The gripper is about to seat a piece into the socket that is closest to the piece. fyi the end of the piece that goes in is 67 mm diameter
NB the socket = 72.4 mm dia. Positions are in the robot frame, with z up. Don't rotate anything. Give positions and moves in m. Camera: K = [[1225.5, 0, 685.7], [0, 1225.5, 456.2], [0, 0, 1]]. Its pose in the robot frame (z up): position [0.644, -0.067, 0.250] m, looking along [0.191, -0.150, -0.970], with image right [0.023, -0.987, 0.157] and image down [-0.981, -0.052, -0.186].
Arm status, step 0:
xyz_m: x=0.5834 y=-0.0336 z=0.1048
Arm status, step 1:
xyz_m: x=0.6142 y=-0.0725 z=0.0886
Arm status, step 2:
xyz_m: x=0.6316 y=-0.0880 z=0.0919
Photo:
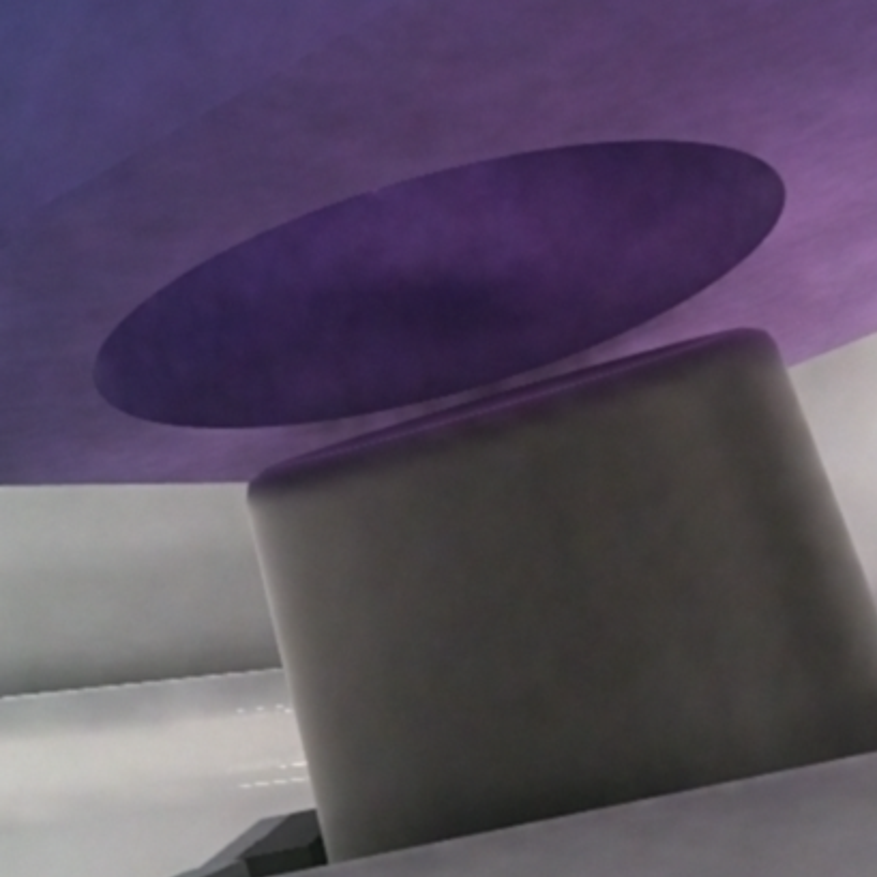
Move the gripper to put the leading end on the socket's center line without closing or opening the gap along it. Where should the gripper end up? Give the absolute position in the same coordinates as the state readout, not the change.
x=0.6306 y=-0.0851 z=0.1023

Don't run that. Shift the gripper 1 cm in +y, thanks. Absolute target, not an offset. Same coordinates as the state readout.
x=0.6316 y=-0.0780 z=0.0919

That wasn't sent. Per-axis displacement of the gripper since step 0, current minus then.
x=0.0482 y=-0.0544 z=-0.0129
